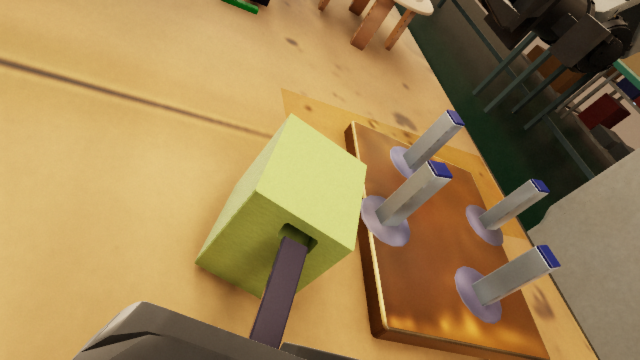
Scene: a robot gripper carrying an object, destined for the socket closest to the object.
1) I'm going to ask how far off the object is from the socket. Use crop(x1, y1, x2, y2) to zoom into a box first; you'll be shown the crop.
crop(190, 180, 360, 350)
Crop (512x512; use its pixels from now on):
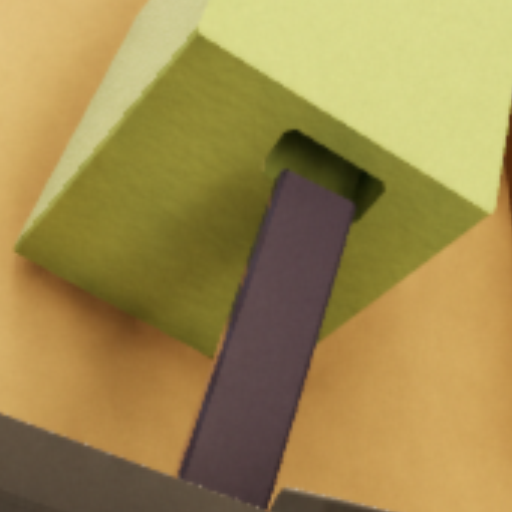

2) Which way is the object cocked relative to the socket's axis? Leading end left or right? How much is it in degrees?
right, 1 deg

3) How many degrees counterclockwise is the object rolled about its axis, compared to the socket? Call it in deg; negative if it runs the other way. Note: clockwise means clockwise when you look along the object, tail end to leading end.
3

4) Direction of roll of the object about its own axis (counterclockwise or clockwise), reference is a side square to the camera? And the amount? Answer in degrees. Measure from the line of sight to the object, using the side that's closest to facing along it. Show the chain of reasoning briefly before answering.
Across its leading end, its midline runs from (278, 170) to (354, 208)
Square to the camera, that would run from (274, 176) to (358, 203)
So it's rolled about 18° clockwise
Answer: clockwise, 18 deg

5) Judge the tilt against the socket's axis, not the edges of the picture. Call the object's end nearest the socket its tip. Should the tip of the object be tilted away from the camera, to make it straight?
Yes

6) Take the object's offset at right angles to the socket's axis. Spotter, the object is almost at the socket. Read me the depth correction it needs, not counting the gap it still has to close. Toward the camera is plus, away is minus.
-2.4 mm

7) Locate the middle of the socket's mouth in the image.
(322, 177)

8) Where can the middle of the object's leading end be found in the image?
(316, 189)

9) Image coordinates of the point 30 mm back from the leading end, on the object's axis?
(226, 469)

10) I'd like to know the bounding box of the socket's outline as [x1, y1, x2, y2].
[260, 130, 384, 221]

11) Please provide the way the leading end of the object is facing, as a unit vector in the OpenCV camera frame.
[0.24, -0.76, 0.60]

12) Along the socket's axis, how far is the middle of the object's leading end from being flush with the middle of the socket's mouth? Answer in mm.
3.8 mm

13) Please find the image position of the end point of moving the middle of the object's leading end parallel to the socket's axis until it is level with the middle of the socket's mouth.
(324, 163)

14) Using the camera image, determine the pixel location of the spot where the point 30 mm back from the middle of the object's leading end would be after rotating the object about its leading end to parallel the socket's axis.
(239, 444)

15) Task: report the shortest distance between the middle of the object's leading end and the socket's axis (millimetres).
2.4 mm
